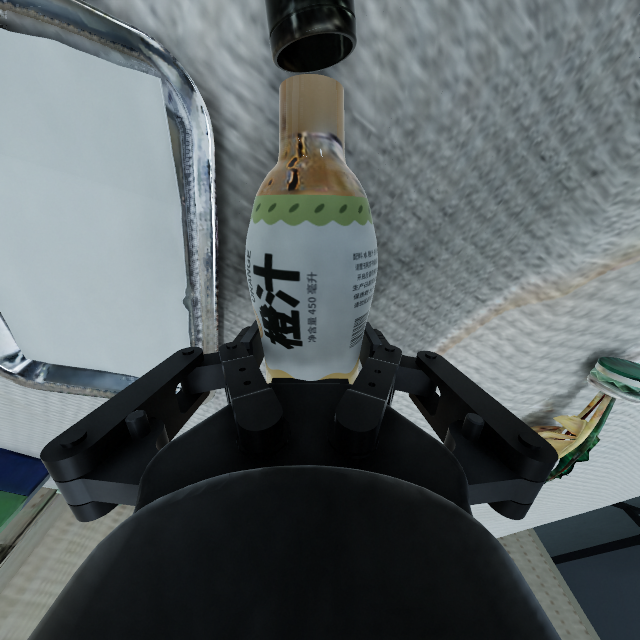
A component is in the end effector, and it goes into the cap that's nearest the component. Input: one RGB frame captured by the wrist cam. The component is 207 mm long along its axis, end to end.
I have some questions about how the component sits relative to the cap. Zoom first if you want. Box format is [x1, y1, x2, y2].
[100, 0, 440, 340]
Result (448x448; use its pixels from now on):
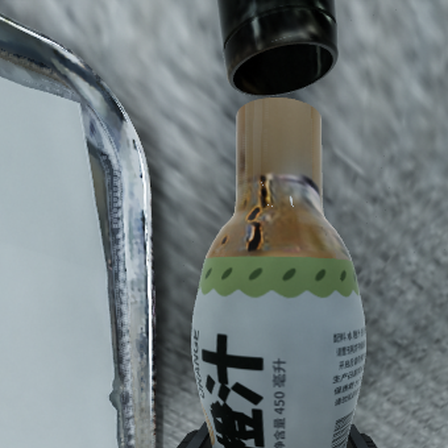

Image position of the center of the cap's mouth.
[282, 72]

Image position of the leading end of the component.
[279, 120]

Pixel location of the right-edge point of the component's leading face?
[321, 120]

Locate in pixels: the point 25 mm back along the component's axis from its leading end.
[279, 217]

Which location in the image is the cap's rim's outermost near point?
[280, 45]

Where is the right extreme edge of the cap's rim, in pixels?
[333, 61]

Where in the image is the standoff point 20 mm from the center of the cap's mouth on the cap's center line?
[292, 164]

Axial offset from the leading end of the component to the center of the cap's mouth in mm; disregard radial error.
8.9 mm

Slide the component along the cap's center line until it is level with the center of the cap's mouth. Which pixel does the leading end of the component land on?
[274, 78]

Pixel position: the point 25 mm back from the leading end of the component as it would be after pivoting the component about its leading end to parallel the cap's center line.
[290, 217]

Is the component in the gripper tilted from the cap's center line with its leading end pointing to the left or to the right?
Right

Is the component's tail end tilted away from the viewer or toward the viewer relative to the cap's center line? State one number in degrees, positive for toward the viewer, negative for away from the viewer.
6.6

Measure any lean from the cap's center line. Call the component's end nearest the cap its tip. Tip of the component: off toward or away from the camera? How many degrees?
Away, 6.6°

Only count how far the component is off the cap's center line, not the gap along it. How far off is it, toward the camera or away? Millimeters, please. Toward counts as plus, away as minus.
-2.4 mm

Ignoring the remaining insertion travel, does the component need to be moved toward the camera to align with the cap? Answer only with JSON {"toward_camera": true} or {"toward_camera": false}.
{"toward_camera": true}
